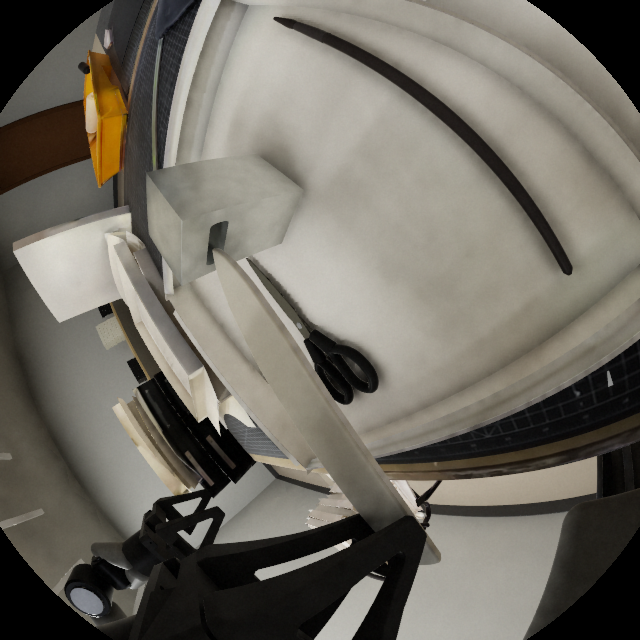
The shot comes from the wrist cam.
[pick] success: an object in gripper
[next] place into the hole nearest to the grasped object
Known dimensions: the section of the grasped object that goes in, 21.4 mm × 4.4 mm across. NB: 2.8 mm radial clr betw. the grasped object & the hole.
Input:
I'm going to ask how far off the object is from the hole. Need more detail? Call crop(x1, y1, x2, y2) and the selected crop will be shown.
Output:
crop(160, 160, 360, 360)
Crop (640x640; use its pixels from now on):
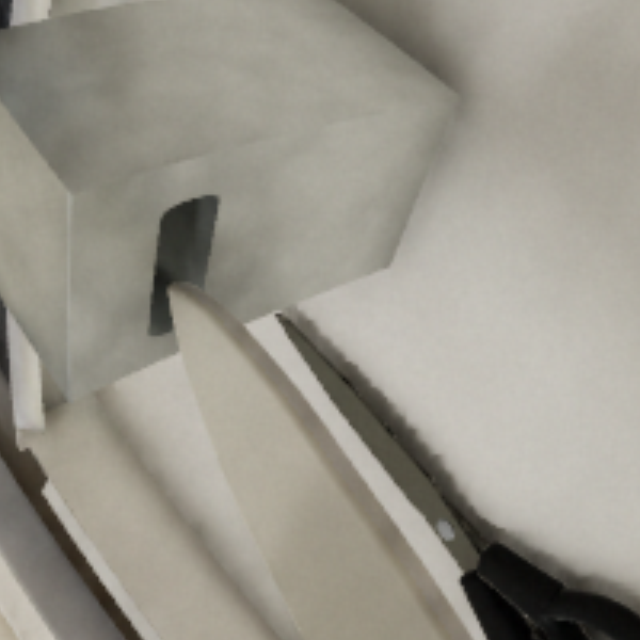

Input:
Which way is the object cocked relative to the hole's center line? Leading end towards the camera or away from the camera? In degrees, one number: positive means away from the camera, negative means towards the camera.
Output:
2

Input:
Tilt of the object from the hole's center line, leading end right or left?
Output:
Right

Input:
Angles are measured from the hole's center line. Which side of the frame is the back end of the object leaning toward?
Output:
Left

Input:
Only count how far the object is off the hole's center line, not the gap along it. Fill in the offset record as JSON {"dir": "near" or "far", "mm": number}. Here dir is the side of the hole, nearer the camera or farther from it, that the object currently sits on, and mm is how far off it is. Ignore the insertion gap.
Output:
{"dir": "far", "mm": 1}

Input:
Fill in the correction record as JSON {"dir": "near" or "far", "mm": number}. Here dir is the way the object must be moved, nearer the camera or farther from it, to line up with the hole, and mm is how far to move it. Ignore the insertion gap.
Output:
{"dir": "near", "mm": 1}

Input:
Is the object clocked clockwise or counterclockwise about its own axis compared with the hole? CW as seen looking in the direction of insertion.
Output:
Clockwise

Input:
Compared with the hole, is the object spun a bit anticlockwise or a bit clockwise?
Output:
clockwise
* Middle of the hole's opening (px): [181, 269]
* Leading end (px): [177, 283]
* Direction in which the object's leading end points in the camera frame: [-0.54, -0.81, 0.21]

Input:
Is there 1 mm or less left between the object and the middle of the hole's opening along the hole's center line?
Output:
Yes
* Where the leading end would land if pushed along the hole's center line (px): [176, 281]
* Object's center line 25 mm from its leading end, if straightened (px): [270, 392]
